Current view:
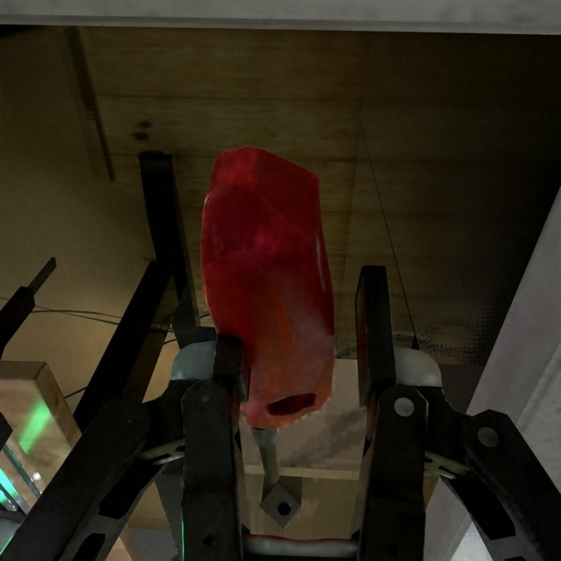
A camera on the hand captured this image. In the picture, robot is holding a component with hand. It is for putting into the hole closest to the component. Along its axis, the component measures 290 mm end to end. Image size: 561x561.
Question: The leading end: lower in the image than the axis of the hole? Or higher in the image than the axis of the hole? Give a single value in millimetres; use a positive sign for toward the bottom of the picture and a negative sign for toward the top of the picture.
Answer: 0.7
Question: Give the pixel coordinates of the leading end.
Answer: [272, 476]
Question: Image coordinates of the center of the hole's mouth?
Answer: [284, 508]
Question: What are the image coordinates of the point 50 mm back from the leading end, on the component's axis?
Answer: [270, 459]
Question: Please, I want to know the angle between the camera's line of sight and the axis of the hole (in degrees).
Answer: 8°
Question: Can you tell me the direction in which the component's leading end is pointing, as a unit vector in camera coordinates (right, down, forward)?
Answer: [0.02, 0.58, 0.82]
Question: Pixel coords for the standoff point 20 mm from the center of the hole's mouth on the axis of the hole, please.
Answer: [283, 504]
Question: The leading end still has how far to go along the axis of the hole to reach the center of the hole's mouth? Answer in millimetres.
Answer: Hard to tell when looking along the axis: probably 126 to 178 mm. A side view would help.
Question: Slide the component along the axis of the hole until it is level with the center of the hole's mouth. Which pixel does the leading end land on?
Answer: [279, 508]
